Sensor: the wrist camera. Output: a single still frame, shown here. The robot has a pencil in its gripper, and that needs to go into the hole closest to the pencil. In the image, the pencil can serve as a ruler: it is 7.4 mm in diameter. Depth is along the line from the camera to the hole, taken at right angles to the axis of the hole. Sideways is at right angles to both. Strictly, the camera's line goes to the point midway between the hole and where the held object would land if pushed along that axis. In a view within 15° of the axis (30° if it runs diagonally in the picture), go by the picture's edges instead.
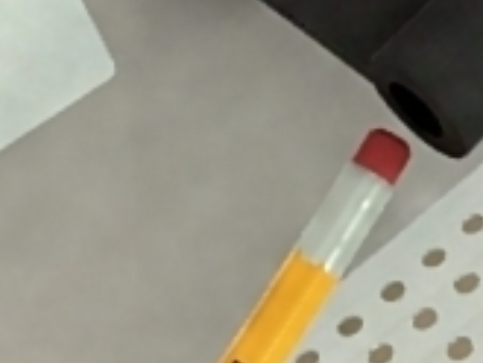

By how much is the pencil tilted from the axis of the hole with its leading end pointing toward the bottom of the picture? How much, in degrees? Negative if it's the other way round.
-15
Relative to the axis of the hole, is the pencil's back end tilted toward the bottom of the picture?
Yes
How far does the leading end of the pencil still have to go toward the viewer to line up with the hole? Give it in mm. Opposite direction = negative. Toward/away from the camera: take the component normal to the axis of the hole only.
4.9
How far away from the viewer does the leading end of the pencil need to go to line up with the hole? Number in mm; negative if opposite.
-4.9
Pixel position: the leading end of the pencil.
(394, 137)
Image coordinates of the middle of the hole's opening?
(415, 110)
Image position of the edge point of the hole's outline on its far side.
(408, 117)
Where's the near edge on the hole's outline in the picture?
(423, 102)
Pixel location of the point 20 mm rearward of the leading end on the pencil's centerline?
(315, 265)
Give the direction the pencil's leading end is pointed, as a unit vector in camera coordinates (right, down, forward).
[0.54, -0.82, 0.21]
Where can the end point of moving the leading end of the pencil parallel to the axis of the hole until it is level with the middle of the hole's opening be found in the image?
(411, 120)
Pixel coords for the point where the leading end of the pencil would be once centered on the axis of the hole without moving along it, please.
(397, 127)
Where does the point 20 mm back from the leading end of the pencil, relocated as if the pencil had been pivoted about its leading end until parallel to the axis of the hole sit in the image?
(285, 241)
